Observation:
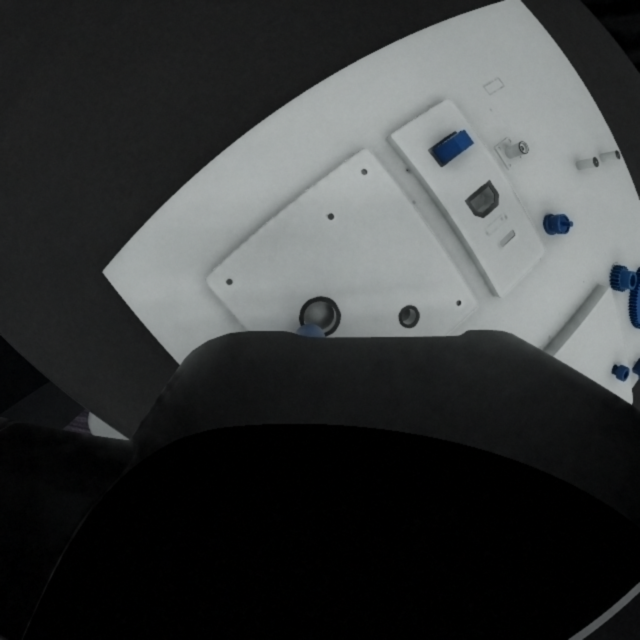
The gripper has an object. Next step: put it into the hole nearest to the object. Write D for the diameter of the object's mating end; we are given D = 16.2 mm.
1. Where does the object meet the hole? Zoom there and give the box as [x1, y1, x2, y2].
[250, 290, 360, 400]
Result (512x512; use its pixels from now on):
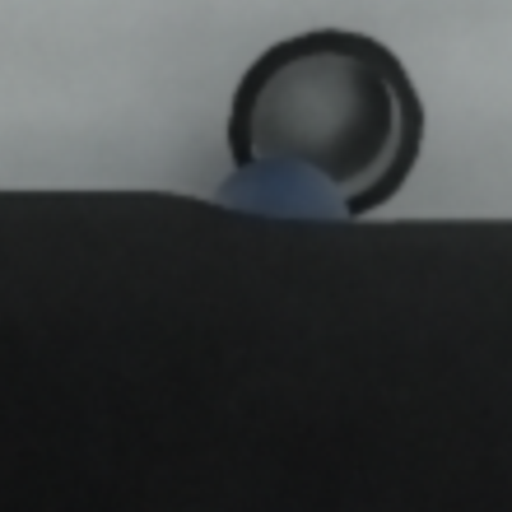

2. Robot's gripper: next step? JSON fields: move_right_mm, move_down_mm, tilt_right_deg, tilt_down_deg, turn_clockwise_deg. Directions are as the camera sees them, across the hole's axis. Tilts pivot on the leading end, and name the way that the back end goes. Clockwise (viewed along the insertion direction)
{"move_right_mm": 5.8, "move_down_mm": -10.4, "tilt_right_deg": 0, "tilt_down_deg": 0, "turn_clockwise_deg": 0}

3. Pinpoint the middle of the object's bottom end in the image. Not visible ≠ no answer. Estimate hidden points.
x=276, y=226

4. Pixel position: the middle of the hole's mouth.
x=326, y=128

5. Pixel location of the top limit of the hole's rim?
x=326, y=52

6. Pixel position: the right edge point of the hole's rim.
x=402, y=127

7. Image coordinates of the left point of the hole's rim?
x=249, y=130

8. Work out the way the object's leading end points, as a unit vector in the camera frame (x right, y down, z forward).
[-0.09, -0.21, 0.97]

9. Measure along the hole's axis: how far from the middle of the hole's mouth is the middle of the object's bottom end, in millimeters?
Can't tell exactly from nearly end-on: probably 0 to 17 mm. A look from the side would settle it.

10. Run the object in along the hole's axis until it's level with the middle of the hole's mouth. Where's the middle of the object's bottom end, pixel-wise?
x=275, y=219
